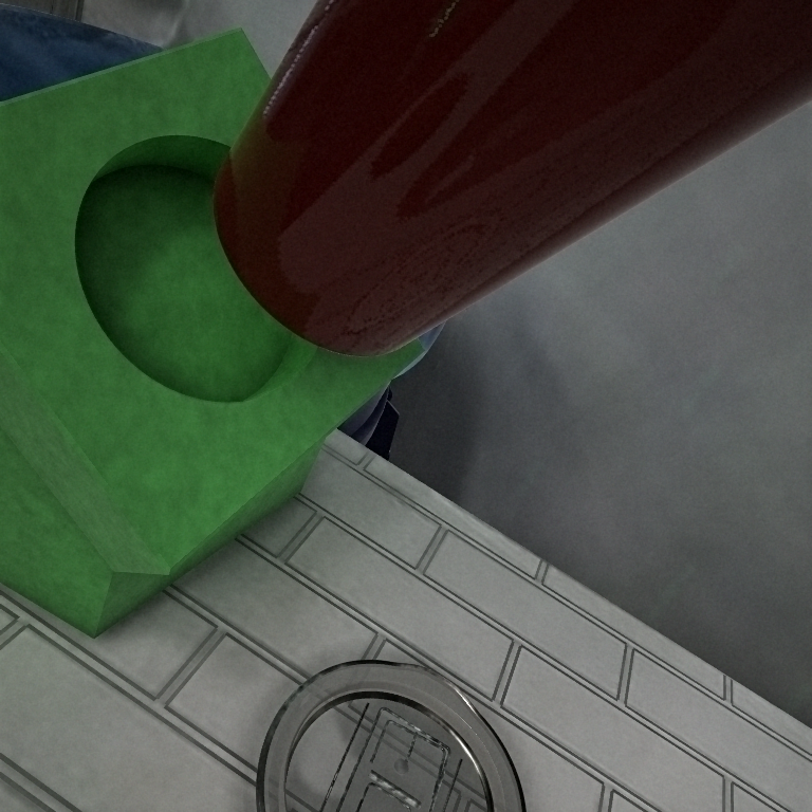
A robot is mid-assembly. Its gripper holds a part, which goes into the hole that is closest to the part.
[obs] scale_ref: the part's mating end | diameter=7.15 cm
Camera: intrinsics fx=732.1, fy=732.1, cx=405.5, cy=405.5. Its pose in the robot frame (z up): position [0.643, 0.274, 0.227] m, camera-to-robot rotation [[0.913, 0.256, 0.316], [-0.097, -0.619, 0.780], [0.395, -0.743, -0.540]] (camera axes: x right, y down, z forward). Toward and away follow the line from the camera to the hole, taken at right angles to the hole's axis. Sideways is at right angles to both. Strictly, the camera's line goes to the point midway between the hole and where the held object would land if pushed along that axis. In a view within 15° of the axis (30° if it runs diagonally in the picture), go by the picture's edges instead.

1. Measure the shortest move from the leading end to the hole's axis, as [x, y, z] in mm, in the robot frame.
[-18.5, -10.6, 0.1]

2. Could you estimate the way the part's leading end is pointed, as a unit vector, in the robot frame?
[-0.24, 0.37, -0.90]

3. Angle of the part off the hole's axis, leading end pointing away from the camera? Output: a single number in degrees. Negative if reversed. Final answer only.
-8

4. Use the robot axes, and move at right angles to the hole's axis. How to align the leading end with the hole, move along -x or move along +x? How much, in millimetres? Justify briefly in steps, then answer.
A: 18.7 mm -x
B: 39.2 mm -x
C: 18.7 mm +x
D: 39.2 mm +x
Move down in the image ≈ -9.8 mm, along [0.74, -0.36, -0.57]
Move farther from the camera ≈ -19.0 mm, along [0.60, 0.75, 0.29]
x: -9.8 × 0.74 + -19.0 × 0.6 = -18.7 mm
Answer: A

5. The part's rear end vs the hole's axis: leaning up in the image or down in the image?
Up

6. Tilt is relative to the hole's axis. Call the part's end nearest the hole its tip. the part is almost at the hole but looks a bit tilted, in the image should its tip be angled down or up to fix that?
its tip should be angled up.

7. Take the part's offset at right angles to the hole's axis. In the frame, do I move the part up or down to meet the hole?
up

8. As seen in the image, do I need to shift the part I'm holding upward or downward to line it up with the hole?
upward

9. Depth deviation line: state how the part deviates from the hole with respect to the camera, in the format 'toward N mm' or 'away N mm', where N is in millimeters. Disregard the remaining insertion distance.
away 19.0 mm

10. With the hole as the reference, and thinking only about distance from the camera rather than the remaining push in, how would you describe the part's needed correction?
Closer to the camera

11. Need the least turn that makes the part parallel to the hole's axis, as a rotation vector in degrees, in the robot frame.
[13, 6, -1]

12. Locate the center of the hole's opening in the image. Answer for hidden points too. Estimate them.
(217, 268)

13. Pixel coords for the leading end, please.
(327, 246)

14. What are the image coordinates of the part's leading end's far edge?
(392, 210)

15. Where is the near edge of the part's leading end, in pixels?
(244, 292)

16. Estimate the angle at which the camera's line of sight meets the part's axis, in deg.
49°

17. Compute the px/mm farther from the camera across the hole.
3.0

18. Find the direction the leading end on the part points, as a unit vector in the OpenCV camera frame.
[-0.61, 0.38, 0.70]

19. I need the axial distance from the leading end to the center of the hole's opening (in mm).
23.8 mm

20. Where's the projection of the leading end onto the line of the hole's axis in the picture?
(260, 241)

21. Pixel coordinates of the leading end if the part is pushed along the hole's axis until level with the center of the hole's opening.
(282, 271)

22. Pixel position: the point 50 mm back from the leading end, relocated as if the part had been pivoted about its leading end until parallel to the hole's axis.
(453, 178)
